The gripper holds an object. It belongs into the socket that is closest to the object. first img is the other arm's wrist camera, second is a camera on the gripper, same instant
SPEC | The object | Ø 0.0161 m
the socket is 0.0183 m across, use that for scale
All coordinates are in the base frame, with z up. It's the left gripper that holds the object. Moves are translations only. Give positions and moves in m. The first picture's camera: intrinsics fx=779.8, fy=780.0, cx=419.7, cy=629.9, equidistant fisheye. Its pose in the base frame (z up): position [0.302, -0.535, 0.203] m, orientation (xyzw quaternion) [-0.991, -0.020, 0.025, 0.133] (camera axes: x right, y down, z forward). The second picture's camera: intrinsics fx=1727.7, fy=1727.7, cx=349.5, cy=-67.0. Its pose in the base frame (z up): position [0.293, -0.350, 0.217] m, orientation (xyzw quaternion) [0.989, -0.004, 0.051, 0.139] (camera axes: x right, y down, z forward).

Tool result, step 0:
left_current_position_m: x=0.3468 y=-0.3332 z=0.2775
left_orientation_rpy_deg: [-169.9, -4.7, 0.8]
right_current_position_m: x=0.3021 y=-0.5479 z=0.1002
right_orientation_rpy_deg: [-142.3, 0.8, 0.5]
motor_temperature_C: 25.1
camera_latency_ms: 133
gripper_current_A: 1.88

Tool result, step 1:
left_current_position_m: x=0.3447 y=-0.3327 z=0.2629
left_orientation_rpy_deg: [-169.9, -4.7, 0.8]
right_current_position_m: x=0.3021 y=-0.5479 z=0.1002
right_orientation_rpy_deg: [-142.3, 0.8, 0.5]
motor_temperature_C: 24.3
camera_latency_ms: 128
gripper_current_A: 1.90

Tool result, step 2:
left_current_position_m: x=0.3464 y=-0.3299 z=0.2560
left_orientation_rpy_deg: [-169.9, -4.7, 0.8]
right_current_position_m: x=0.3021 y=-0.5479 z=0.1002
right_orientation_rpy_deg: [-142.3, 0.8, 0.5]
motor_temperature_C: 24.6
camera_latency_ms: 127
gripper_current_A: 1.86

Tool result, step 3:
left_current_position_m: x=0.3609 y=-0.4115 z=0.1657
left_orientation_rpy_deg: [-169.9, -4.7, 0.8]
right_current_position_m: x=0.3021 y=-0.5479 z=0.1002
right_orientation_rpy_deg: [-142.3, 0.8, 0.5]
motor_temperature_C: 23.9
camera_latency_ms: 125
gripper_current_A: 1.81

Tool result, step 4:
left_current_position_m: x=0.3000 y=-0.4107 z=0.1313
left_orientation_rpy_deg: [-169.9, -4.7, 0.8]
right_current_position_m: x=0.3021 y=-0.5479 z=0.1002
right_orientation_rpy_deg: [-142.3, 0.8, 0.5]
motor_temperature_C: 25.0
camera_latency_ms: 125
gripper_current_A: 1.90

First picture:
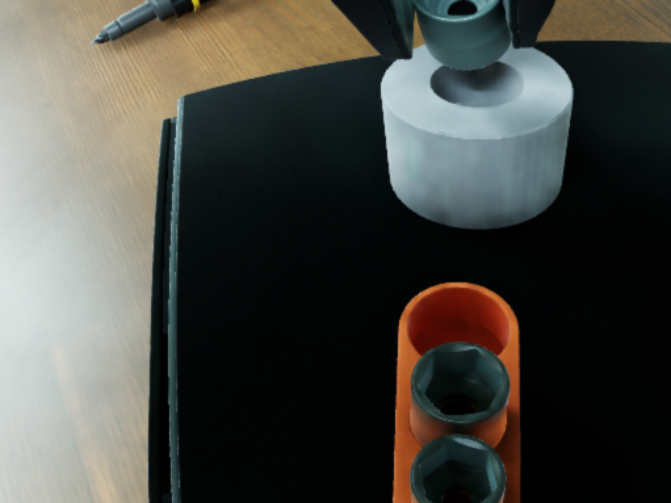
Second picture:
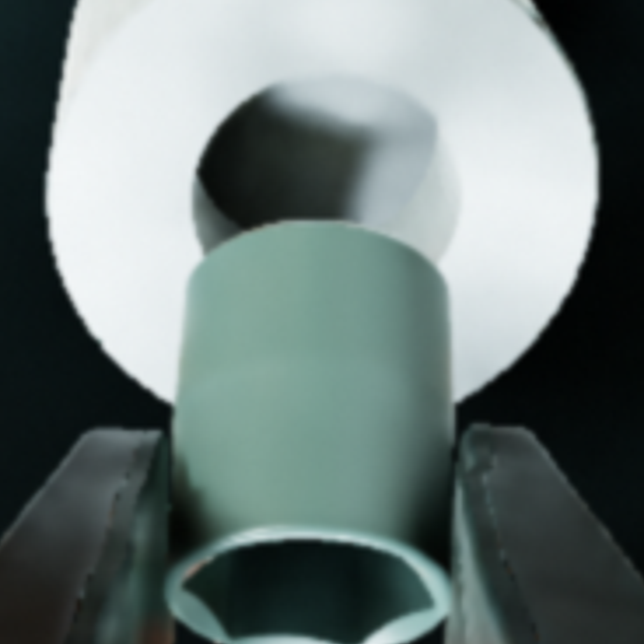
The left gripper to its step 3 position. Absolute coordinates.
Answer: x=0.3609 y=-0.4115 z=0.1657

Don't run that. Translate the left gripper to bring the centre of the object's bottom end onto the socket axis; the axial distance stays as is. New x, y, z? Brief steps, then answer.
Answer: Now at x=0.3000 y=-0.4107 z=0.1313
Move by x=0.0017 y=0.0007 z=0.0000
x: 0.3000 + 0.0017 = 0.3017
y: -0.4107 + 0.0007 = -0.4100
z: 0.1313 + 0.0000 = 0.1313
Final answer: x=0.3017 y=-0.4100 z=0.1313

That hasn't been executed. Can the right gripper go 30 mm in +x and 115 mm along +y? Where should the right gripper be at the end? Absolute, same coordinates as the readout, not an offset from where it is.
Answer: x=0.3321 y=-0.4329 z=0.1002
